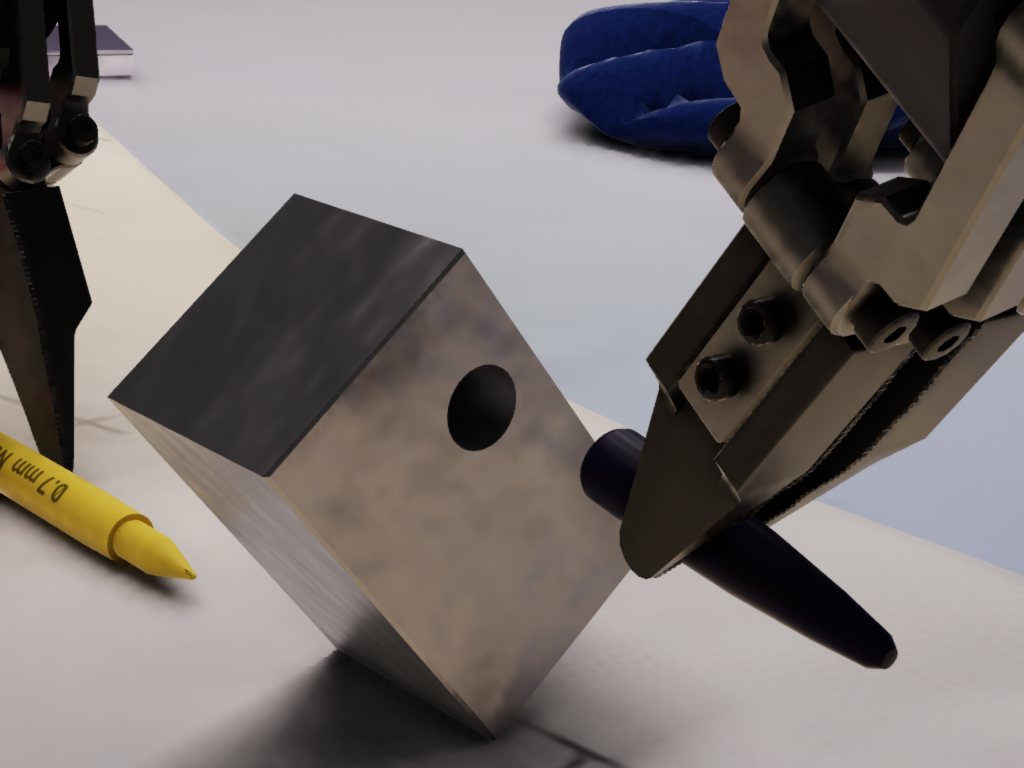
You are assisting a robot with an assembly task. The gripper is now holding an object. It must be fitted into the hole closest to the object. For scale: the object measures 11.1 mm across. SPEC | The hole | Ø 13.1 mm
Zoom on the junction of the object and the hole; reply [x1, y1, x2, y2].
[380, 178, 970, 768]
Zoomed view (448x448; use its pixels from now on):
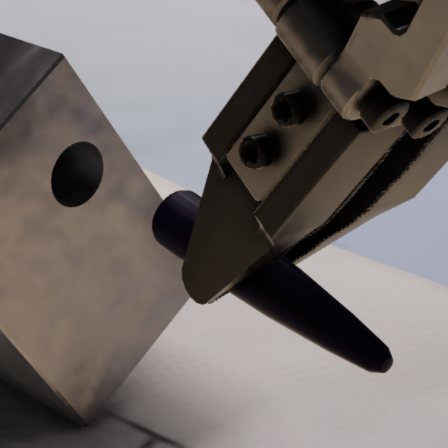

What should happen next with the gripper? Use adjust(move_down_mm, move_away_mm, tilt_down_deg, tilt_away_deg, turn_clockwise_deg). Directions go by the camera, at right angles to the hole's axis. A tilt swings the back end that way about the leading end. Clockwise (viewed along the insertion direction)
adjust(-0.2, 0.1, -10, -4, 0)
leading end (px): (173, 215)
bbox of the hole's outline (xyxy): [51, 141, 103, 207]
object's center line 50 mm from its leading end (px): (377, 359)
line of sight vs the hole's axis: 44 degrees
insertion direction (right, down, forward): [-0.65, -0.26, 0.72]
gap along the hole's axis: 0.0271 m
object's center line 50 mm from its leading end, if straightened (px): (392, 306)
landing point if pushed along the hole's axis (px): (76, 175)
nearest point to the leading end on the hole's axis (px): (174, 214)
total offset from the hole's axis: 0.0002 m
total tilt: 11 degrees
